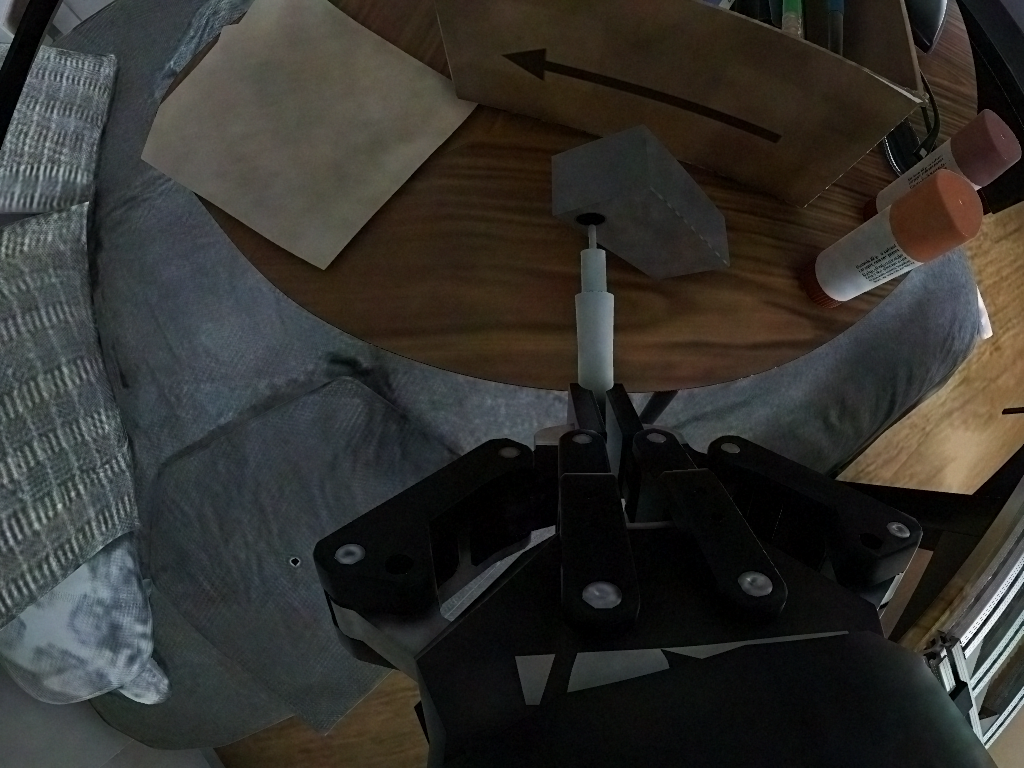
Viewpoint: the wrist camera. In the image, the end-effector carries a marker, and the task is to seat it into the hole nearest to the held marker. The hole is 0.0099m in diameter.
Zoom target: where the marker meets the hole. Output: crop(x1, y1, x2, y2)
crop(530, 210, 650, 330)
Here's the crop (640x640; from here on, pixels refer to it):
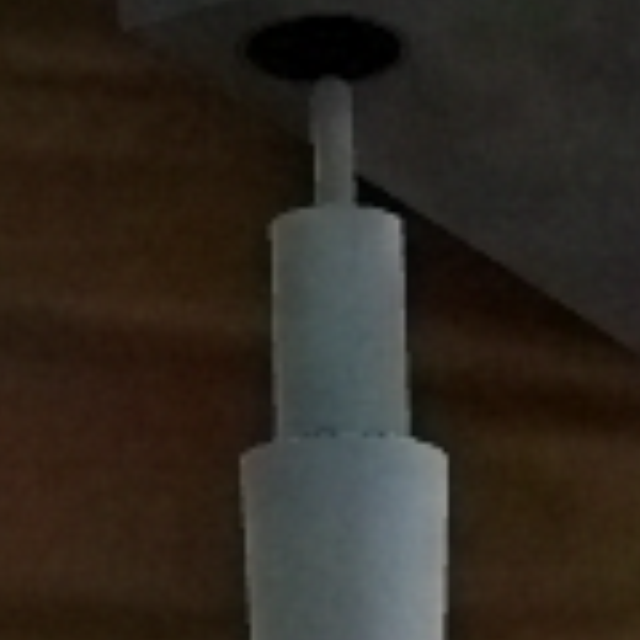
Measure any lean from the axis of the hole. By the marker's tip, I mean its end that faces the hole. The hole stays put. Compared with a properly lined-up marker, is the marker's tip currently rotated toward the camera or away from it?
The tip is rotated 4.7° toward the camera.
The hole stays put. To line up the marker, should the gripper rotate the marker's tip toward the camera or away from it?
Rotate the tip 4.7° away from the camera.
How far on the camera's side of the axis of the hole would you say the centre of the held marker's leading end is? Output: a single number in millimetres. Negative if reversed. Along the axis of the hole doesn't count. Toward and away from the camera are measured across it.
-1.8
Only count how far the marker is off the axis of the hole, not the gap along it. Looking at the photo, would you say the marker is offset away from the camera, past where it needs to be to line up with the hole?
Yes
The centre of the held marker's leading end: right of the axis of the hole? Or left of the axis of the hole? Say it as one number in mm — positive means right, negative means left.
0.4
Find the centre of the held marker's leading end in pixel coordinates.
(330, 76)
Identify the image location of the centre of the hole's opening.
(323, 50)
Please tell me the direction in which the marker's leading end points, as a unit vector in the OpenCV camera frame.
[0.00, -1.00, 0.05]
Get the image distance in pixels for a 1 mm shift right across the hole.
15.7
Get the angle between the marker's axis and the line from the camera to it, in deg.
69.8°
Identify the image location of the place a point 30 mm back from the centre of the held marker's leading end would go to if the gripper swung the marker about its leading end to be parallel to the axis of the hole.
(343, 523)
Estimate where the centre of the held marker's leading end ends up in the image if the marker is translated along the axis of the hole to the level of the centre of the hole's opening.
(330, 62)
